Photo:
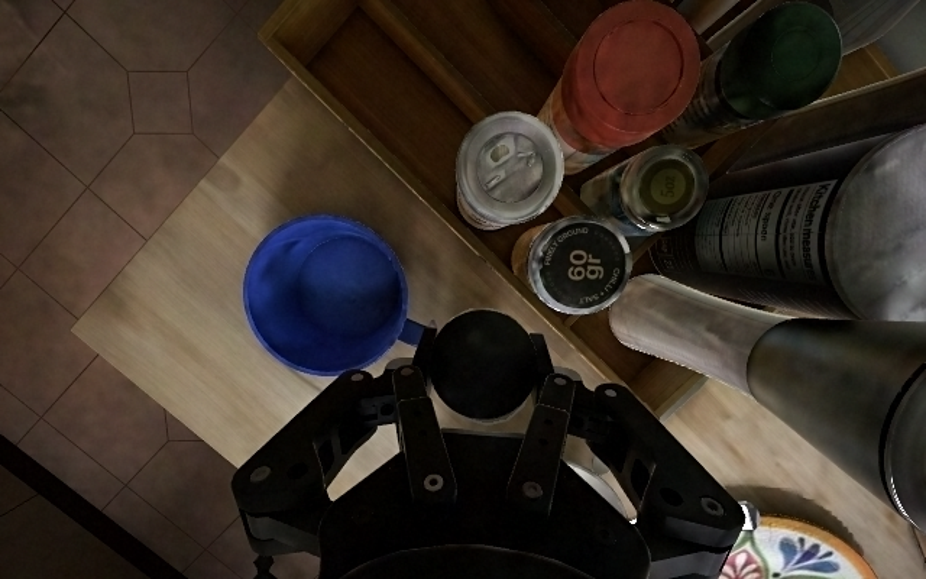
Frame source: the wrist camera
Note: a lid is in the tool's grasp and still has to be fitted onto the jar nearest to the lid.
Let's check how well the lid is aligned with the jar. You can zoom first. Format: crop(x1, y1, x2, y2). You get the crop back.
crop(390, 200, 670, 480)
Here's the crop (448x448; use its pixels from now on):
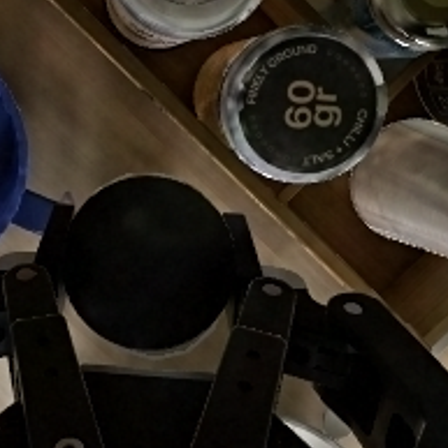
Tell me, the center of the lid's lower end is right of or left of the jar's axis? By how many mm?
0.1 mm left
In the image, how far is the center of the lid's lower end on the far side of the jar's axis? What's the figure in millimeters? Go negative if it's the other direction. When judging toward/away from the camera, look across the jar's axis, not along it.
-17.0
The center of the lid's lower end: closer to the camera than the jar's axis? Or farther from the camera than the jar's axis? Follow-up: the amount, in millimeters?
17.0 mm closer
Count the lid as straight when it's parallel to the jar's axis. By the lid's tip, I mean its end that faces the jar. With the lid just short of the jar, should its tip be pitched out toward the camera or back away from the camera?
Out toward the camera
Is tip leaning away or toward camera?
away
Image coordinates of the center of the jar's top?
(157, 295)
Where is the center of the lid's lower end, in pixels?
(147, 253)
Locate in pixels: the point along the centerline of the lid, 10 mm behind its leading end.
(147, 260)
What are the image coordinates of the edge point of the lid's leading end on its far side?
(165, 333)
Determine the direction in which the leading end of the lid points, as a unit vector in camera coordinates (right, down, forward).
[0.04, -0.01, 1.00]
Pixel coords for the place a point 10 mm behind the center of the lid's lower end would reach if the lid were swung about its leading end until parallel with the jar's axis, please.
(149, 264)
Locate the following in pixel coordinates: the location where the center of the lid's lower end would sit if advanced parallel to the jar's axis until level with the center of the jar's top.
(145, 247)
